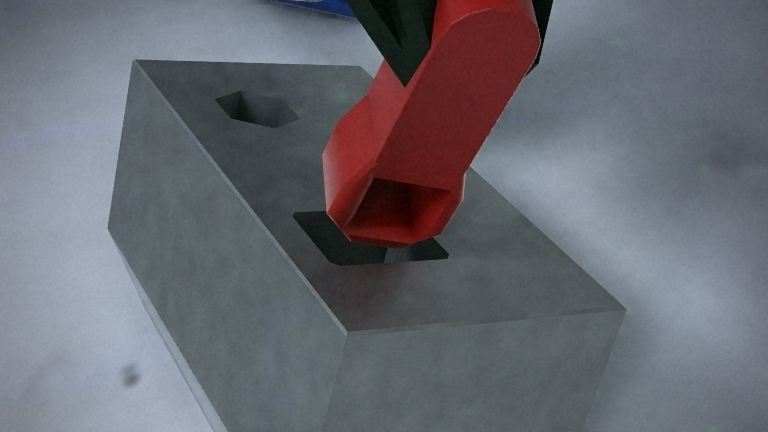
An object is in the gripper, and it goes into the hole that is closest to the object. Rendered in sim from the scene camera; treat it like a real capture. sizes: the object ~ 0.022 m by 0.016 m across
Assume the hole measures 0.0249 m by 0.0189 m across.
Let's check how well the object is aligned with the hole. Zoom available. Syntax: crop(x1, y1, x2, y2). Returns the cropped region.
crop(100, 0, 530, 430)
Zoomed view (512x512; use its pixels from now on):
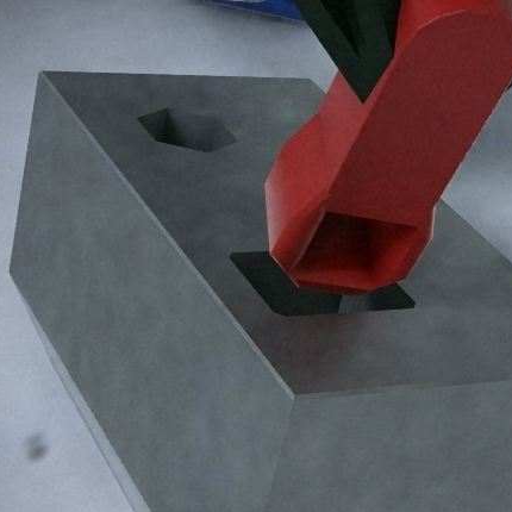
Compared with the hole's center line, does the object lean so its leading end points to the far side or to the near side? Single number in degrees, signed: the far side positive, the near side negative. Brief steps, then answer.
If it were straight, the object would be seen about 64° from end-on
It's seen about 44° from end-on
Its back end leans 64 - 44 = 20° to the near side, so its leading end points to the far side
Answer: 20
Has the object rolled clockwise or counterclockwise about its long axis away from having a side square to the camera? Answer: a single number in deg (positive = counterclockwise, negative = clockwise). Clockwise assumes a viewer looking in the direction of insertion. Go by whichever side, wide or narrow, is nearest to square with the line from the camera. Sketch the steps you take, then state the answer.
Across its leading end, its midline runs from x=284, y=250 to x=359, y=262
Square to the camera, that would run from x=287, y=237 to x=357, y=275
So it's rolled about 26° counterclockwise
Answer: 26
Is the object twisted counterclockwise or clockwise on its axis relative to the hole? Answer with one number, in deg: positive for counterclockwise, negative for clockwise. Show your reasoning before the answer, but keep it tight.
Across its leading end, its midline runs from x=284, y=250 to x=359, y=262
Matched to the hole, that would run from x=287, y=259 to x=356, y=253
So it's rolled about 16° clockwise
Answer: -16
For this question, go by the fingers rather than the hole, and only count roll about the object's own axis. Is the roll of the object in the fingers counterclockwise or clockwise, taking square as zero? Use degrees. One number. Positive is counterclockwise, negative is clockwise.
-11
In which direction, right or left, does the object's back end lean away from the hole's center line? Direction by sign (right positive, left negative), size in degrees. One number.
10
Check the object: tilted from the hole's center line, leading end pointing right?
no
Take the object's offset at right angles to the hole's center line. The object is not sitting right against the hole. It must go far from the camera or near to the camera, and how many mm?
Near to the camera, by 1.8 mm.
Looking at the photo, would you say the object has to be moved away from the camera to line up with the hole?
No
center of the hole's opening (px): x=322, y=280
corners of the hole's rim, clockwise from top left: x=224, y=252, x=362, y=247, x=420, y=307, x=277, y=317
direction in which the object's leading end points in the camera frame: [-0.34, 0.61, 0.71]
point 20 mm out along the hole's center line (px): x=352, y=163
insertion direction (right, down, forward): [-0.23, 0.87, 0.44]
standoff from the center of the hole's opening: 3.1 mm
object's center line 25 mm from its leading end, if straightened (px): x=360, y=107
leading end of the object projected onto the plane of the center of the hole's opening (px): x=317, y=273
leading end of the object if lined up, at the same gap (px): x=327, y=262
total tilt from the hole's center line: 23 deg
